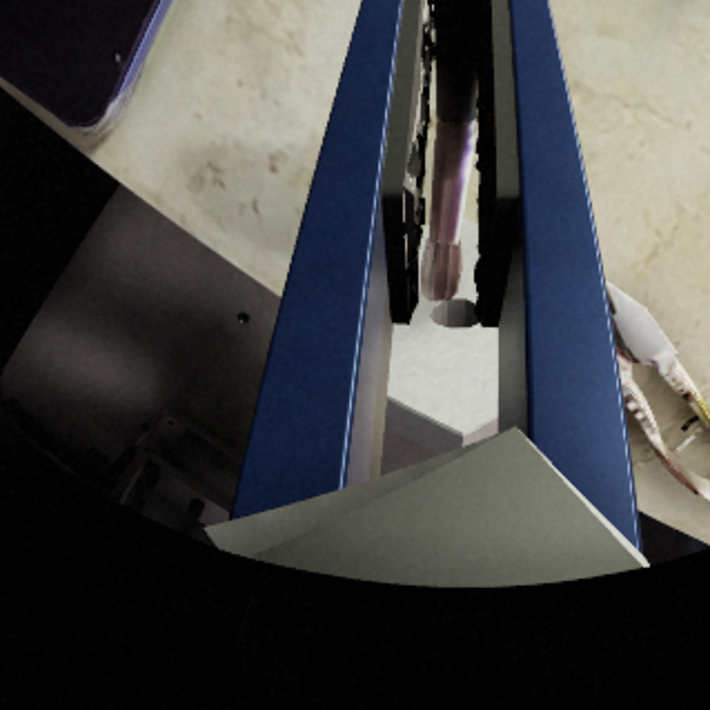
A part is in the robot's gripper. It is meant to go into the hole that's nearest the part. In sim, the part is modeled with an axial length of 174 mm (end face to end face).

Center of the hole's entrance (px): (458, 313)
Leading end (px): (438, 298)
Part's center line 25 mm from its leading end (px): (443, 205)
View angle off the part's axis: 42°
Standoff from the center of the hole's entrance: 4.8 mm
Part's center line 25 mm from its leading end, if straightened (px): (440, 224)
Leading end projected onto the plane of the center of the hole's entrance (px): (438, 310)
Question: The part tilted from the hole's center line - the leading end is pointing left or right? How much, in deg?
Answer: Left, 1°
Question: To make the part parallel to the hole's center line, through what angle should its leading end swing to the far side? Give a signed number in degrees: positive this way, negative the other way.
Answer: 10
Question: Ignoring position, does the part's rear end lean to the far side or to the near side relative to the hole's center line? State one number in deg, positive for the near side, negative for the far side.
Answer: -10
